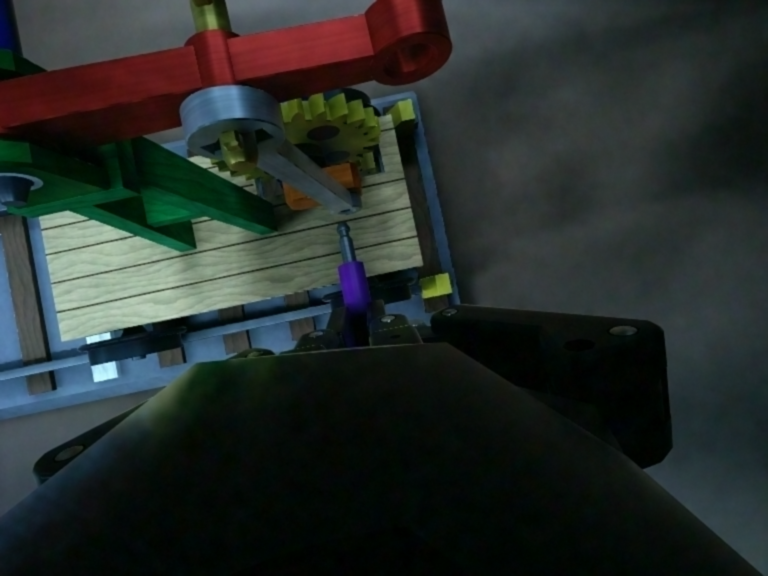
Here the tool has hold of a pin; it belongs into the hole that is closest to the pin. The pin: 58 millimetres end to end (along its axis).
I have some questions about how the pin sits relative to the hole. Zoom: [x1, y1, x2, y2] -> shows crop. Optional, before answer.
[270, 180, 390, 300]
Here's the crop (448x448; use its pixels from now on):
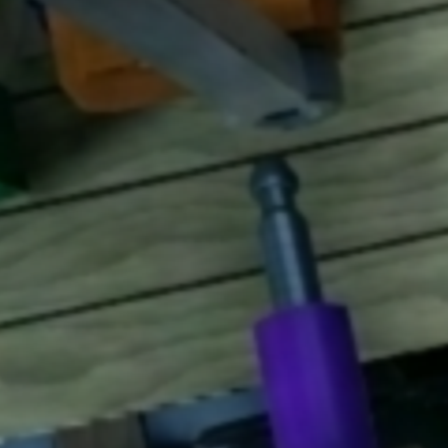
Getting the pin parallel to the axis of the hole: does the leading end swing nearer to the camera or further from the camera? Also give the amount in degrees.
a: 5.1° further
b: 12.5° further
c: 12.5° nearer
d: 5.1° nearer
c
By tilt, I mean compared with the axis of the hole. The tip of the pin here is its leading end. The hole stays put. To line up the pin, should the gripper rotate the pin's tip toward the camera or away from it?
Rotate the tip 12.5° toward the camera.
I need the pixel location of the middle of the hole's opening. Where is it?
(287, 117)
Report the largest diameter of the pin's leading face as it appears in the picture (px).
44 px
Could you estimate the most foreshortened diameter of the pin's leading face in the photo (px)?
18 px
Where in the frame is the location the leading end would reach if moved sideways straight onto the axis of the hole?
(296, 163)
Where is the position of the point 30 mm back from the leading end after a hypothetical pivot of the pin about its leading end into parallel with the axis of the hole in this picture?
(321, 411)
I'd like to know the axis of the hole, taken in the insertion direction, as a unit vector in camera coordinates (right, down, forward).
[-0.21, -0.98, 0.02]
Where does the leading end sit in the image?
(269, 164)
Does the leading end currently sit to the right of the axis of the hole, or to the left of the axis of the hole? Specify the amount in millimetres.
Left, 3.2 mm
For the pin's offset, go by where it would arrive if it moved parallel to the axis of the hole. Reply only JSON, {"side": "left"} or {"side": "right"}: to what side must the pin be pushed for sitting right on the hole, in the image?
{"side": "right"}
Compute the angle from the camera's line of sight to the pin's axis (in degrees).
66.6°
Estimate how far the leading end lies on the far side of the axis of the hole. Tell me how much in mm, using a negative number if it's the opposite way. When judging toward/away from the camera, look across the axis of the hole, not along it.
-2.9
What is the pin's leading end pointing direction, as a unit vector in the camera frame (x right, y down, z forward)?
[-0.21, -0.95, 0.24]
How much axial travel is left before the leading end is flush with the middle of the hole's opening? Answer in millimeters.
5.6 mm
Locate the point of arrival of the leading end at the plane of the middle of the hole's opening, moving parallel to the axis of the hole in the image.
(259, 117)
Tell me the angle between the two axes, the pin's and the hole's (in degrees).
12.6°
